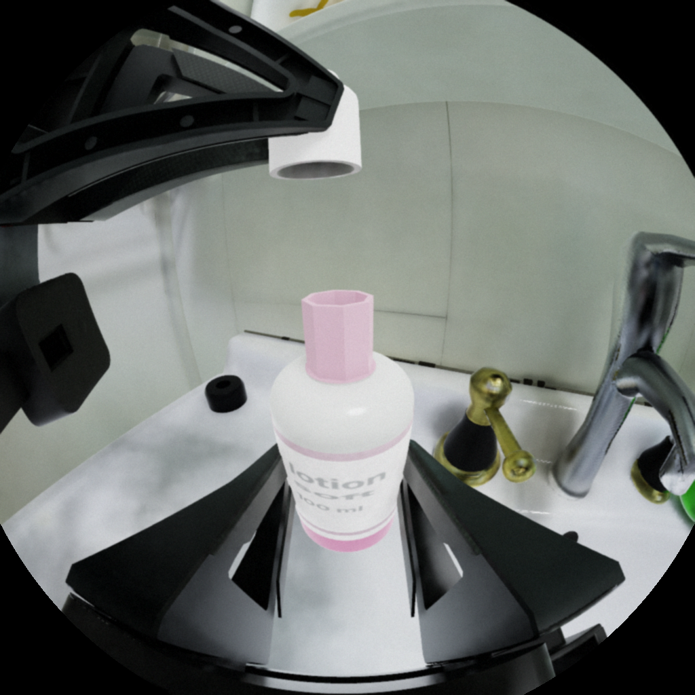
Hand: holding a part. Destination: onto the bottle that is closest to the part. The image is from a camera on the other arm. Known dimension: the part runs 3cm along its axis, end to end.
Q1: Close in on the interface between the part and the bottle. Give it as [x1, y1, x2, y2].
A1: [210, 120, 480, 390]
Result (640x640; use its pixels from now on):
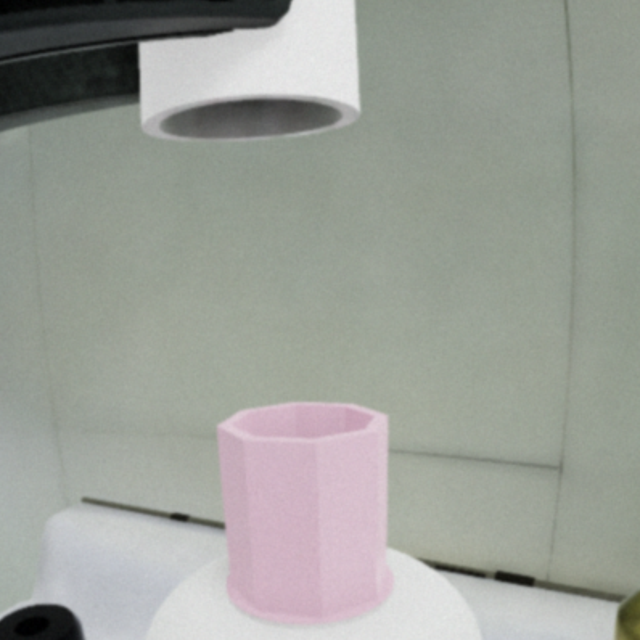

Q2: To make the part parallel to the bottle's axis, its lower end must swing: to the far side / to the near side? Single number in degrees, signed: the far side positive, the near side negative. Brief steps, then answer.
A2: If it were straight, the part would be seen about 104° from end-on
It's seen about 103° from end-on
Its back end leans 104 - 103 = 1° to the near side, so its lower end points to the far side
=> -1

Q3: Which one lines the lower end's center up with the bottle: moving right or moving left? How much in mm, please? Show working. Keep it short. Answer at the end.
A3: Lower end at [250, 120], bottle at [302, 419]
Gap along the axis ≈ 33.5 mm
Pushed straight on, it lands at [263, 410]
Its miss has a component of 38.3 px left
Scale that way ≈ 8.97 px/mm
Offset = 38.3 / 8.97 = 4.3 mm
=> Right, 4.3 mm

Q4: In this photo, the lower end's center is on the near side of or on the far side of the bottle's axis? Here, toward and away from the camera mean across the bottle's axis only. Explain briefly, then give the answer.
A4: Lower end at [250, 120], bottle at [302, 419]
Gap along the axis ≈ 33.5 mm
Pushed straight on, it lands at [263, 410]
Its miss has a component of 10.6 px to the far side
Scale that way ≈ 2.01 px/mm
Offset = 10.6 / 2.01 = 5.3 mm
=> Far side
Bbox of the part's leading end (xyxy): [141, 93, 359, 141]
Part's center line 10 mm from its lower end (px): [247, 40]
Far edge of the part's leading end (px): [254, 140]
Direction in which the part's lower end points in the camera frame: [0.04, 0.90, 0.43]
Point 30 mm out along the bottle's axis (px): [292, 139]
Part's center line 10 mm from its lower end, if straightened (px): [248, 40]
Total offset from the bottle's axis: 6.8 mm
